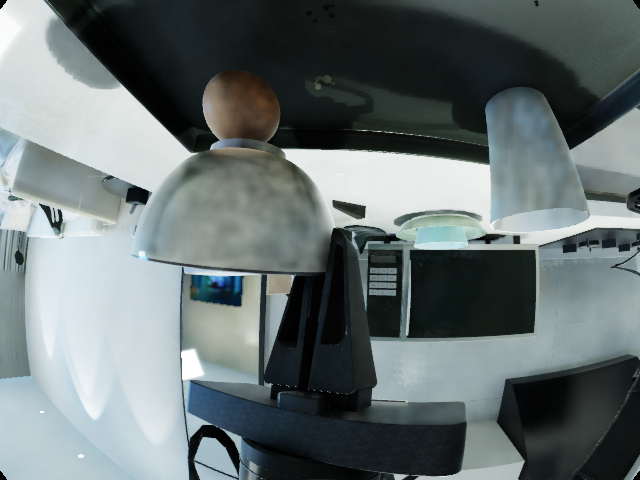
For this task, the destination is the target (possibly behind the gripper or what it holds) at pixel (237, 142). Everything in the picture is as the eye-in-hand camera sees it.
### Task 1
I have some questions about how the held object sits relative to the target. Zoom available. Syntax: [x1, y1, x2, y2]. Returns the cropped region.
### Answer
[160, 90, 350, 280]
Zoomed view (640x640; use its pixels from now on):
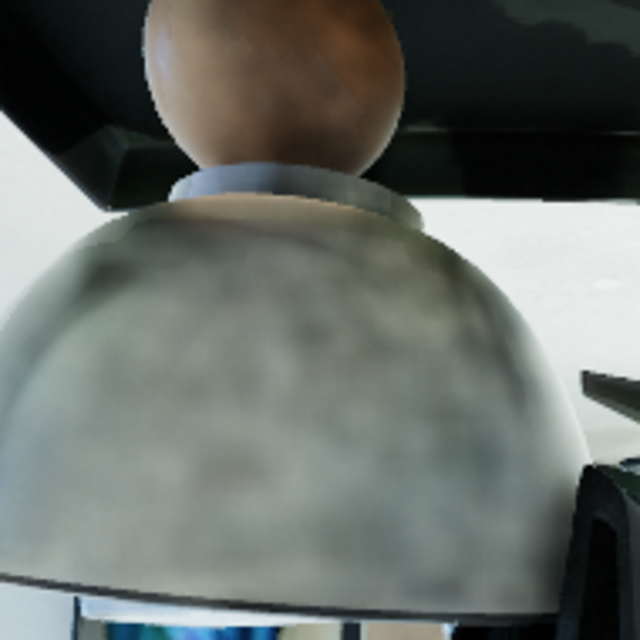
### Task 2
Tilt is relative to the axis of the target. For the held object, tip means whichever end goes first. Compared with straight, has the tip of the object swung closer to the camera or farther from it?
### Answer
closer
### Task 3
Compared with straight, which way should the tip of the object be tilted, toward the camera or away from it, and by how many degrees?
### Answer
Away from the camera, 6°
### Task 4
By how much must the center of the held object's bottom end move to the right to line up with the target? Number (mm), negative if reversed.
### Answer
-6.9
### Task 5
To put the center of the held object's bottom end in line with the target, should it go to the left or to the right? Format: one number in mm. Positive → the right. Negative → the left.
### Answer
-6.9
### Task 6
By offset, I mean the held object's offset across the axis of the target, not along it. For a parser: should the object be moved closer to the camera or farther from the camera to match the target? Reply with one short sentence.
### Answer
It should be moved closer to the camera.
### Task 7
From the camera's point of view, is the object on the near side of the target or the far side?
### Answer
The far side.
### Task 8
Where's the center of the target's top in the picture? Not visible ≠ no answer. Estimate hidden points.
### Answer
[262, 177]
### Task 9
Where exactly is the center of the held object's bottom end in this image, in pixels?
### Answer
[296, 214]
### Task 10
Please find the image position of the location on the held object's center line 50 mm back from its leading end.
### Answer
[262, 500]
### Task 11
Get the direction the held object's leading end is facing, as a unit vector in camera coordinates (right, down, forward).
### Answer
[0.08, -1.00, 0.05]
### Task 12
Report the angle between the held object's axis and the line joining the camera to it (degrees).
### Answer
70°
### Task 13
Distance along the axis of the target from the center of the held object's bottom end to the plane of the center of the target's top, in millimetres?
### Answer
2.9 mm
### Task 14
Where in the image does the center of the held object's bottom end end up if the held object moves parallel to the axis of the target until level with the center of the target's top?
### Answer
[298, 199]
